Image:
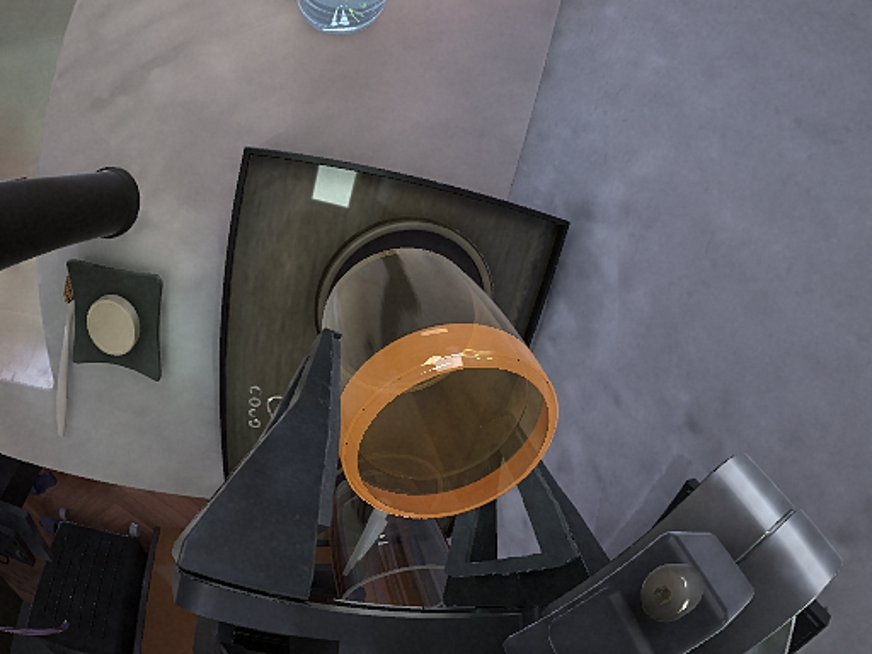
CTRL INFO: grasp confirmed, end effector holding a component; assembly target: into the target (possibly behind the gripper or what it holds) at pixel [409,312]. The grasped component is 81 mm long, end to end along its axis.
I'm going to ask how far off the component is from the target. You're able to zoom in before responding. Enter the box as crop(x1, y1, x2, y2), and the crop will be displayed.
crop(200, 150, 550, 500)
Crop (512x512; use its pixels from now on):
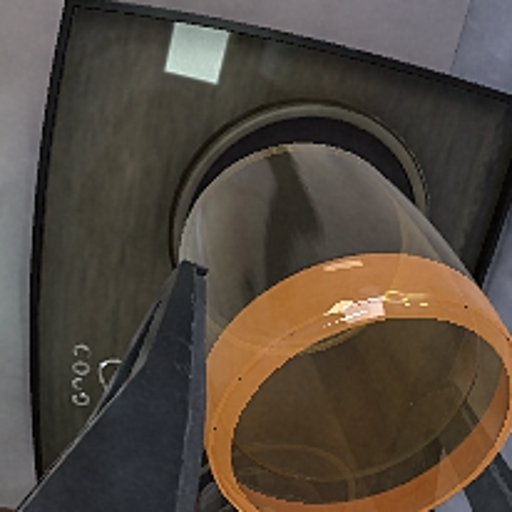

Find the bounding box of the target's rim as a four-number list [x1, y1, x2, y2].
[183, 116, 419, 342]

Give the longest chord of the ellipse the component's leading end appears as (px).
231

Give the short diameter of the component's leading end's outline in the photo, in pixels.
206

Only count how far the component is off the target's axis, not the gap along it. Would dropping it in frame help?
Yes

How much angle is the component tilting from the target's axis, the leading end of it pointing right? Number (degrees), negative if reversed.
+3

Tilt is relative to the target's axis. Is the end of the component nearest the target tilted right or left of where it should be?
right

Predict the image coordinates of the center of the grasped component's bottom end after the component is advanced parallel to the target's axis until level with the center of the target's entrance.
(284, 234)

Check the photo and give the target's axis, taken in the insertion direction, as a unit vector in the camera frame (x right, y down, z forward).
[-0.31, -0.41, 0.86]

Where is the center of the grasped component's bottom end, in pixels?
(297, 257)

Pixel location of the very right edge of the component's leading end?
(407, 244)

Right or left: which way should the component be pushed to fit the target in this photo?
It should be pushed to the right.

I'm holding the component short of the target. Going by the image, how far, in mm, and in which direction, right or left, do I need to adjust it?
7.7 mm, right

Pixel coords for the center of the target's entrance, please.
(306, 237)

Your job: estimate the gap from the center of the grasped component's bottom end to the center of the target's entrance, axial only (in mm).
18.6
